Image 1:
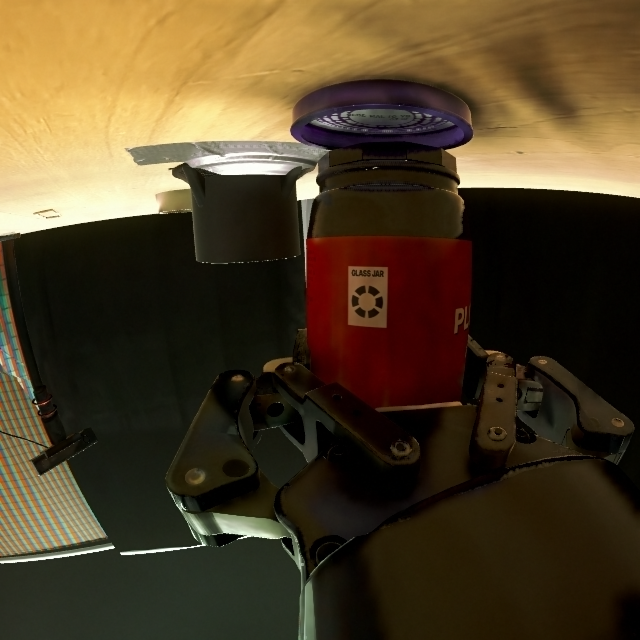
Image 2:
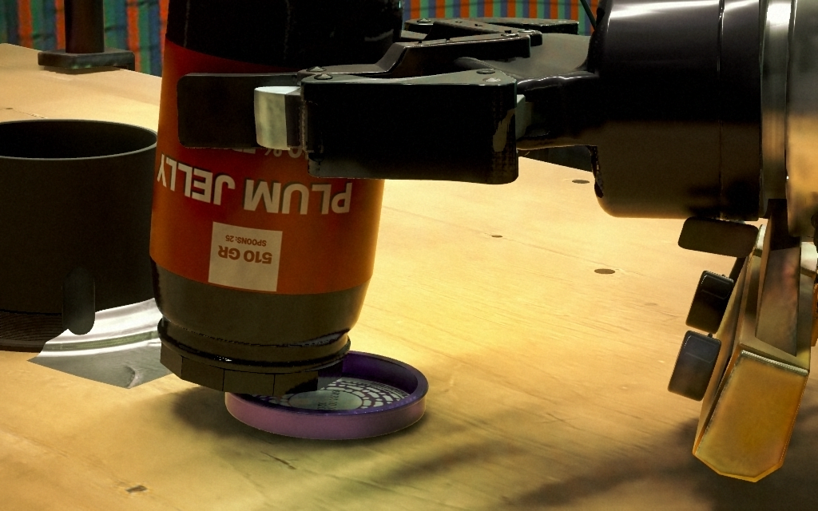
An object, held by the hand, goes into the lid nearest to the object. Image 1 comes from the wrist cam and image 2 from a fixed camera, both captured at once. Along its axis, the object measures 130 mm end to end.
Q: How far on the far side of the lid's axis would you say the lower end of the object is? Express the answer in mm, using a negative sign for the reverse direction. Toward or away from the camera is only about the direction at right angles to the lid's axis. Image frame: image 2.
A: 0
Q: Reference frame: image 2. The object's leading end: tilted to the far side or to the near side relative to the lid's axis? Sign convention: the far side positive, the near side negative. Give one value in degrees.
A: 1
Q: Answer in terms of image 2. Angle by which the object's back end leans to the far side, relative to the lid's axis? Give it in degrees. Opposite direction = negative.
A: -1
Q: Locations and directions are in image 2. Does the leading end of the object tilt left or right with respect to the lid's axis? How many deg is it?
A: 5° left
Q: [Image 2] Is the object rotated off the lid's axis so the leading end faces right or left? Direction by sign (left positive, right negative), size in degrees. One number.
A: 5
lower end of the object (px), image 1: x=387, y=160
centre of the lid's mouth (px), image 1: x=381, y=134
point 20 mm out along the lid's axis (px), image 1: x=382, y=186
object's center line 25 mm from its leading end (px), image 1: x=388, y=215
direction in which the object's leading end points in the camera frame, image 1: [-0.01, -0.98, -0.21]
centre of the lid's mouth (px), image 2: x=326, y=380
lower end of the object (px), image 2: x=251, y=363
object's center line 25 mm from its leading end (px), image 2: x=259, y=290
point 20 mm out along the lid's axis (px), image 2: x=327, y=321
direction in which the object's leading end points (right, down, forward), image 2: [-0.12, 0.96, 0.27]
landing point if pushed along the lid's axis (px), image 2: x=251, y=379
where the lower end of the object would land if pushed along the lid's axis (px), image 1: x=386, y=148
